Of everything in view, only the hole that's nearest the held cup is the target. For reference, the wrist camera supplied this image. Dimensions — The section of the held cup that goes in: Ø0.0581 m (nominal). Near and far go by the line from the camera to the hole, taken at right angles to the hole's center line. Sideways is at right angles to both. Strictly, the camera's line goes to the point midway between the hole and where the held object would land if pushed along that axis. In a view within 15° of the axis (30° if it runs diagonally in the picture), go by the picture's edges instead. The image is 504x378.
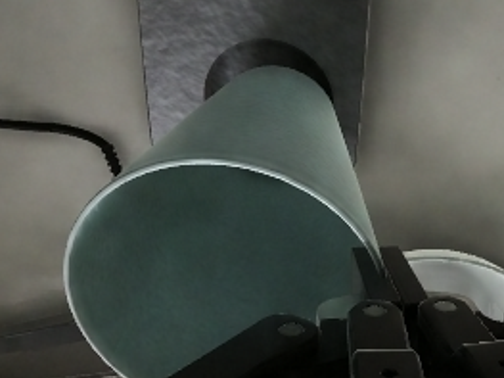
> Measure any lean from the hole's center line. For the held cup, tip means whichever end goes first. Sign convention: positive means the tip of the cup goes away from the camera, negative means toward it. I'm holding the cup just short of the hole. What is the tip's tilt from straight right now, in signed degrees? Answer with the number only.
7.2
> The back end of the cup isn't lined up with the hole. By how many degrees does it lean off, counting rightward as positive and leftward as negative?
+2.8°
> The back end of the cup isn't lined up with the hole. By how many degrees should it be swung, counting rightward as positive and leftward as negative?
-2.8°
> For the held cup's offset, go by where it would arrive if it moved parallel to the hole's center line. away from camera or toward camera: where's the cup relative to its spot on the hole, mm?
away from camera, 6.6 mm
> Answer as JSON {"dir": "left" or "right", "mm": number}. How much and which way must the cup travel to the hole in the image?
{"dir": "left", "mm": 7.2}
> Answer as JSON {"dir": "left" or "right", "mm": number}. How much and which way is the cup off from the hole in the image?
{"dir": "right", "mm": 7.2}
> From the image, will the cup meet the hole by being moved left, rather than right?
Yes
